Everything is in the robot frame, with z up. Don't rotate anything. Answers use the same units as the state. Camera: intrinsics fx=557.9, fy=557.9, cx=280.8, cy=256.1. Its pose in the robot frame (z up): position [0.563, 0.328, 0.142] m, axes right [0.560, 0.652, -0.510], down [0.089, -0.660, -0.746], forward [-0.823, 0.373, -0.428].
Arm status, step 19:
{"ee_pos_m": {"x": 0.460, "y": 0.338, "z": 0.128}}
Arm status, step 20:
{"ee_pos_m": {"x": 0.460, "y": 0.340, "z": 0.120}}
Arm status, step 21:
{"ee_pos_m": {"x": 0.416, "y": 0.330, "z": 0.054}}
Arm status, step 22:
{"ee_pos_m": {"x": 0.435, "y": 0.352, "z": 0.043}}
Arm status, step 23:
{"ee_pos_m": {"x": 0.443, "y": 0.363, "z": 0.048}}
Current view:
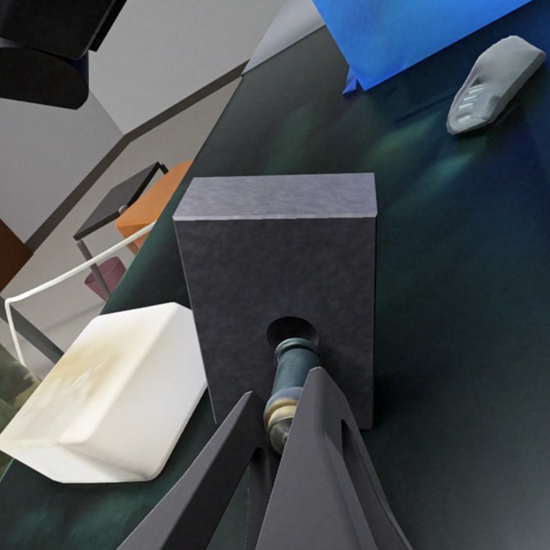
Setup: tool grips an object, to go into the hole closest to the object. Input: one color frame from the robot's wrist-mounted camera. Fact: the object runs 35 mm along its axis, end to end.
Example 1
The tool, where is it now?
{"x": 0.443, "y": 0.363, "z": 0.048}
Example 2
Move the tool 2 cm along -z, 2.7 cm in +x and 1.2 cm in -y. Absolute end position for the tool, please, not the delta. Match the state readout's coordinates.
{"x": 0.470, "y": 0.351, "z": 0.028}
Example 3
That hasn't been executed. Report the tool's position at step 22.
{"x": 0.435, "y": 0.352, "z": 0.043}
